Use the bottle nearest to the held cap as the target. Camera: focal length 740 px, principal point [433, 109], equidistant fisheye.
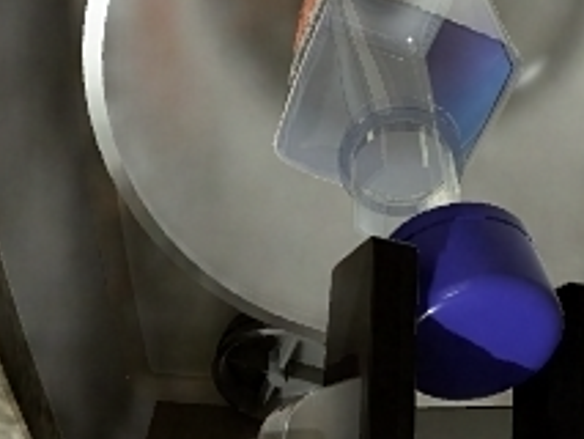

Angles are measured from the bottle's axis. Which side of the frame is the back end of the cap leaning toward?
Right
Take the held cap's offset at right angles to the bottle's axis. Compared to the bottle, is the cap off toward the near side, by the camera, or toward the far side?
Toward the near side, 6.5 mm.
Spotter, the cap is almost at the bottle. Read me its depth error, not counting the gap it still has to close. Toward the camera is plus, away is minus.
+6.5 mm
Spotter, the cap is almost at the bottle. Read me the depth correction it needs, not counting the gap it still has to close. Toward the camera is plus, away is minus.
-6.5 mm
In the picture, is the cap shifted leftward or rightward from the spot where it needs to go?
It's shifted rightward.
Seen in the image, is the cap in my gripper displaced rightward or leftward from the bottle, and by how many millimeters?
Rightward, 8.3 mm
